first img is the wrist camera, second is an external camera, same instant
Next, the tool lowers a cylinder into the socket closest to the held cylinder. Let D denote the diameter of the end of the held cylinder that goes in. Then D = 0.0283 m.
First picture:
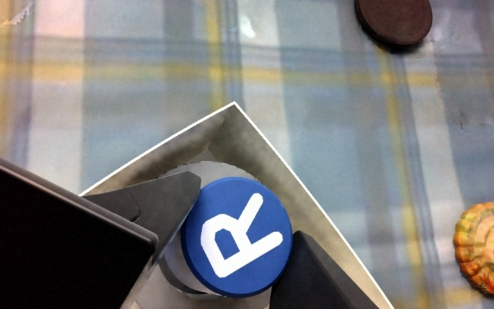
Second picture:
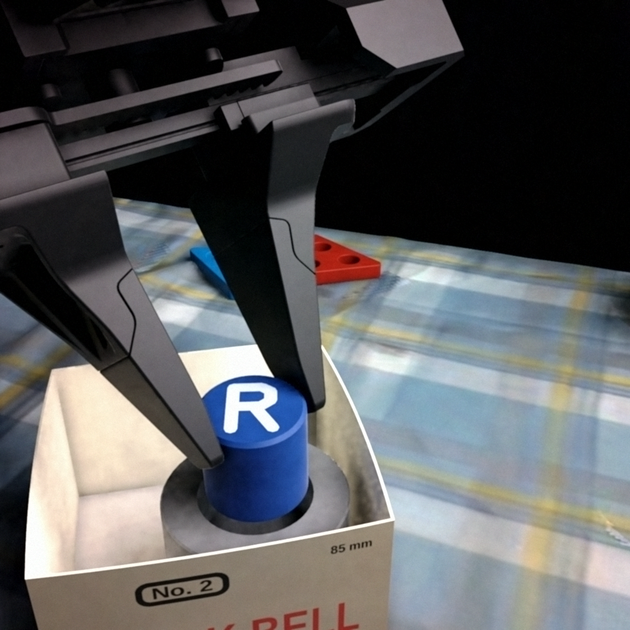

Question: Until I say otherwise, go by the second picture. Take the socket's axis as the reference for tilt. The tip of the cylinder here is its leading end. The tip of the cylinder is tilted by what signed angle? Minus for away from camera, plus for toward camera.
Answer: -5°
